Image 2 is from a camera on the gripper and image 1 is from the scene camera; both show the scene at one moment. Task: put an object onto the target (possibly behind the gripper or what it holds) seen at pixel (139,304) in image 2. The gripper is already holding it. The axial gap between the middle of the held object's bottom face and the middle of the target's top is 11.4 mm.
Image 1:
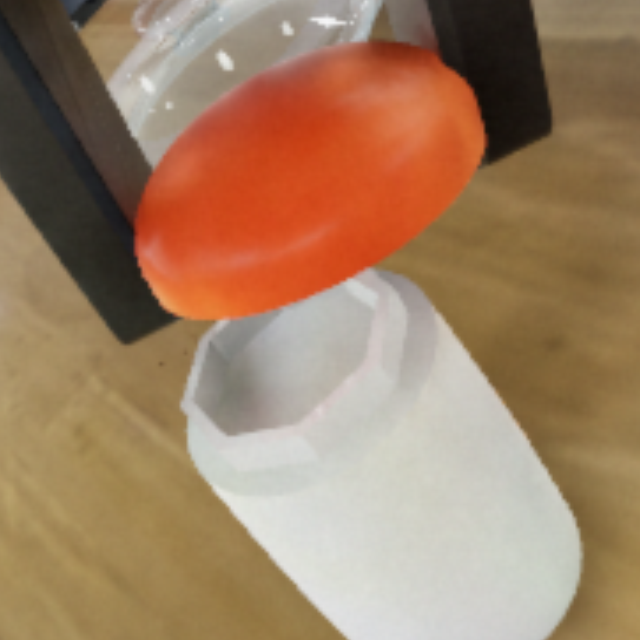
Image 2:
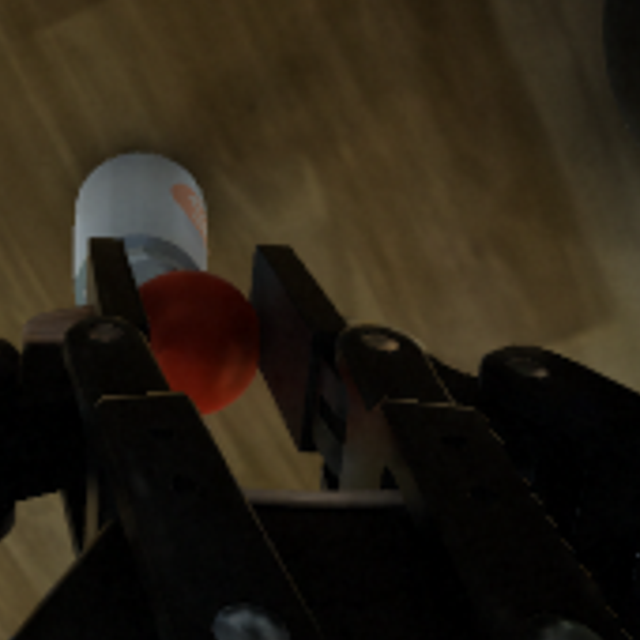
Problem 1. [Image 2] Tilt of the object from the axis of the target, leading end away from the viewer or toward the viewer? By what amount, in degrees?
10 degrees away
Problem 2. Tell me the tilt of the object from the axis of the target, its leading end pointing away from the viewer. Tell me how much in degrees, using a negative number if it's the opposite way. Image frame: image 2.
10
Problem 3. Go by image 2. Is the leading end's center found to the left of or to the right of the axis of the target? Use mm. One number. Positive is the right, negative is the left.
9
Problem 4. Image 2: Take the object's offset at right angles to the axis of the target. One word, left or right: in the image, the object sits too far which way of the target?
right
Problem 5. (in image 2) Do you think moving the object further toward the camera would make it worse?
No
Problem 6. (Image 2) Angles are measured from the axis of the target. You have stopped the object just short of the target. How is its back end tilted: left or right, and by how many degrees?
Right, 8°
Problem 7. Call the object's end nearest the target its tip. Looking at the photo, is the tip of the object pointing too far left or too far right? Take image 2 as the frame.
It's pointing too far left.
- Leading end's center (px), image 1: (309, 212)
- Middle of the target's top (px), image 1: (280, 350)
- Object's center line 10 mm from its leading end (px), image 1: (258, 95)
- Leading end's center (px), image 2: (185, 339)
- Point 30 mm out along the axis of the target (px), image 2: (138, 389)
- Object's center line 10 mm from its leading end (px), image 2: (195, 359)
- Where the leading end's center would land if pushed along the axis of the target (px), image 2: (183, 309)
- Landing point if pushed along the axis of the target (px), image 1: (366, 303)
